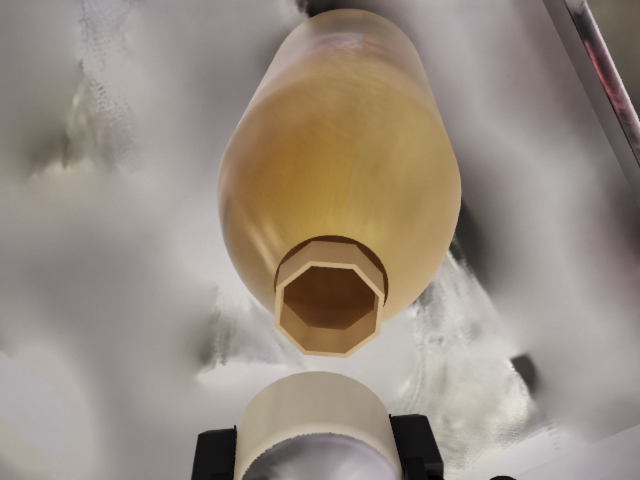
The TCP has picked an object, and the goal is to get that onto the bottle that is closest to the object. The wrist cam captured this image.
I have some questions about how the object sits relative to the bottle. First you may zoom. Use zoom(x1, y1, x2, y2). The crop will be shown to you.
zoom(170, 160, 490, 480)
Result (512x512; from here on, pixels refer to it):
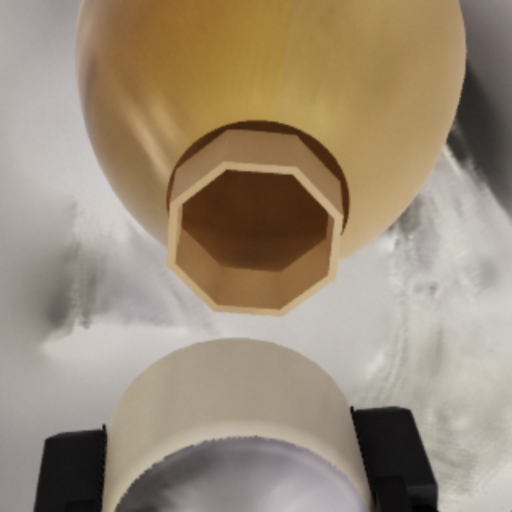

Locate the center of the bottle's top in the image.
(254, 241)

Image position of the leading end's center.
(231, 442)

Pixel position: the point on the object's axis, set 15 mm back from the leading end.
(236, 507)

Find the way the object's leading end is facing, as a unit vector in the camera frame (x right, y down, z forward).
[-0.05, -0.34, 0.94]

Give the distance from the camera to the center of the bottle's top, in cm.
20.1 cm

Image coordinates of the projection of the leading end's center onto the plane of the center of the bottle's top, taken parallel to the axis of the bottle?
(240, 315)

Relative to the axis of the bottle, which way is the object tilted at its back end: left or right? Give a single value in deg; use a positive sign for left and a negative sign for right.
-5

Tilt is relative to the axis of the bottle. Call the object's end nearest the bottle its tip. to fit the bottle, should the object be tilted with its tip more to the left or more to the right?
right

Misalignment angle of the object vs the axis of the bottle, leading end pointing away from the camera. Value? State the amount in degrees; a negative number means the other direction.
5

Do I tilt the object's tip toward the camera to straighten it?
Yes.

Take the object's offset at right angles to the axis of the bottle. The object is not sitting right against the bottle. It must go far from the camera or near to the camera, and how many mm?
Near to the camera, by 15 mm.

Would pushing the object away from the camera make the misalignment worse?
Yes
